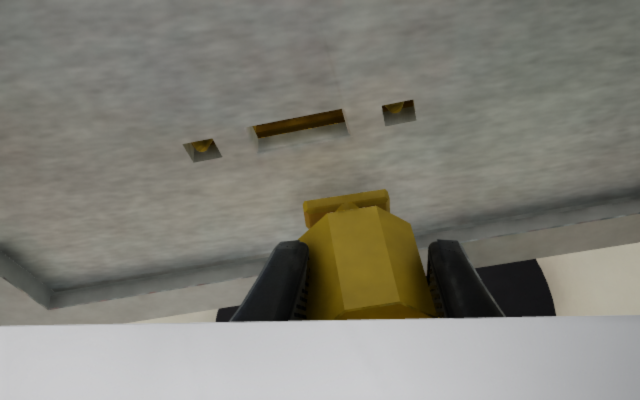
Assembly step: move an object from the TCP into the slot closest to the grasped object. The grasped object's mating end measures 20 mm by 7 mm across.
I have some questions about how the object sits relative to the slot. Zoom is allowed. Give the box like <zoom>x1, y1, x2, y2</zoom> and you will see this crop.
<zoom>130, 30, 450, 350</zoom>
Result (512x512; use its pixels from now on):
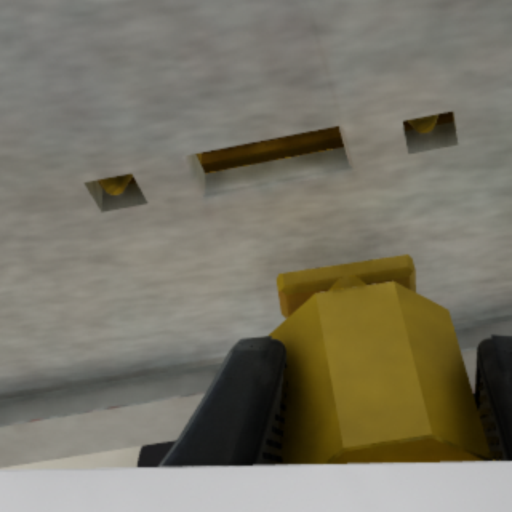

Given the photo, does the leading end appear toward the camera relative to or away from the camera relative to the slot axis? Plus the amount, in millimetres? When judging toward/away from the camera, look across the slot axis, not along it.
14.0 mm away

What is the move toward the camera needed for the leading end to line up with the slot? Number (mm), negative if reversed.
14.0

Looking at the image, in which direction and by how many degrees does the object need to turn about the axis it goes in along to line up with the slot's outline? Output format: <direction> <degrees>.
counterclockwise 8

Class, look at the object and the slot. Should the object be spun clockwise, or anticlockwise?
anticlockwise

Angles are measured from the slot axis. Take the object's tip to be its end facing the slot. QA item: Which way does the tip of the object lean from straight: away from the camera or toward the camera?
The tip leans 9° away from the camera.

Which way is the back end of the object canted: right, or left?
It's canted right.

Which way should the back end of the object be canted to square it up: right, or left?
It should be canted left.

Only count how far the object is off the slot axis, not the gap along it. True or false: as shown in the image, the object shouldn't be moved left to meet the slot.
False

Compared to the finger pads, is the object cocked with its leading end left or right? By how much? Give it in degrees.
9° left
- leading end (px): [344, 275]
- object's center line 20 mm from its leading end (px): [366, 382]
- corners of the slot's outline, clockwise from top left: [188, 158], [338, 129], [349, 169], [205, 196]
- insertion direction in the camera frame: [-0.07, -0.82, 0.57]
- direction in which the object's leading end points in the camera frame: [-0.12, -0.72, 0.69]
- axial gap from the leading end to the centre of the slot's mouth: 10.7 mm
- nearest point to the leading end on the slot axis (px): [273, 223]
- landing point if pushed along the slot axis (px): [338, 217]
